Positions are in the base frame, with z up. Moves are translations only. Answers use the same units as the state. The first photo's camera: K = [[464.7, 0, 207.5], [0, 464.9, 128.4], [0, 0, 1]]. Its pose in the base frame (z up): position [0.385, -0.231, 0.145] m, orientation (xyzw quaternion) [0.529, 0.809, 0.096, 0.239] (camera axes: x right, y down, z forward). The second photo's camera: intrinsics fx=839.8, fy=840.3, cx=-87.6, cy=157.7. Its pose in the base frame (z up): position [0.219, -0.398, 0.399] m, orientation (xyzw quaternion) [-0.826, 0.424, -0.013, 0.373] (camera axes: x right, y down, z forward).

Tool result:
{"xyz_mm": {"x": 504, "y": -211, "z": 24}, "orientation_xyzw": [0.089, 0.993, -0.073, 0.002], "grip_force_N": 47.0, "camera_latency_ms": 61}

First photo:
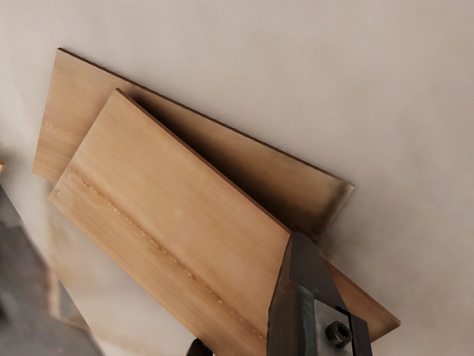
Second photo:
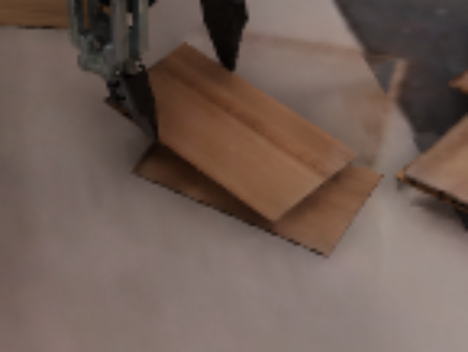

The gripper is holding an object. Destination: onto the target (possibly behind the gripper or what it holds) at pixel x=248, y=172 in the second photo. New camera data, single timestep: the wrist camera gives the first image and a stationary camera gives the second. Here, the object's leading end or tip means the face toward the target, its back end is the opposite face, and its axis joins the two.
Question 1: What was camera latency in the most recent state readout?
61 ms
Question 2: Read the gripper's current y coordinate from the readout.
-211
